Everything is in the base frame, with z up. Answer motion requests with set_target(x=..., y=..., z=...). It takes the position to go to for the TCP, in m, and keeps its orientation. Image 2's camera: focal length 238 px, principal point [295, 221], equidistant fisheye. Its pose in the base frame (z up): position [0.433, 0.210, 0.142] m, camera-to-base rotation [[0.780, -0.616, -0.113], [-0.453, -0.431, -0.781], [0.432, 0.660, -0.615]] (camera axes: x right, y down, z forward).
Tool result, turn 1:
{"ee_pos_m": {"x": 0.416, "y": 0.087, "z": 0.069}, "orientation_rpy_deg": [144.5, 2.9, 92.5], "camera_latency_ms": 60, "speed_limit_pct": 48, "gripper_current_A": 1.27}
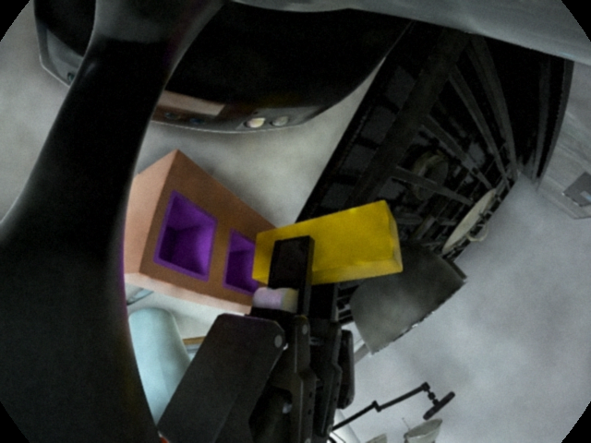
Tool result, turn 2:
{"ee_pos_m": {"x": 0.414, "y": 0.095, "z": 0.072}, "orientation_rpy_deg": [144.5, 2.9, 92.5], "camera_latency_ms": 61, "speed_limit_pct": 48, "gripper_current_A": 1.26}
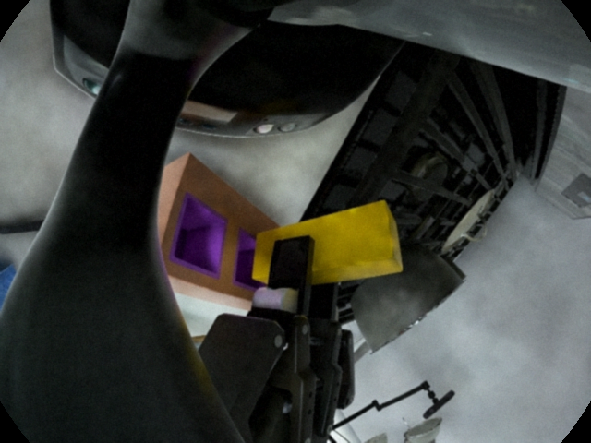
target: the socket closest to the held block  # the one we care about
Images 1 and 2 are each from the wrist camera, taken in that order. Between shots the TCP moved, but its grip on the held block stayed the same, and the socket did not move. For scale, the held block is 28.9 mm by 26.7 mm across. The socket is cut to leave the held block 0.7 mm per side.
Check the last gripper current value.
1.26 A
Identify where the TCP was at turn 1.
{"x": 0.416, "y": 0.087, "z": 0.069}
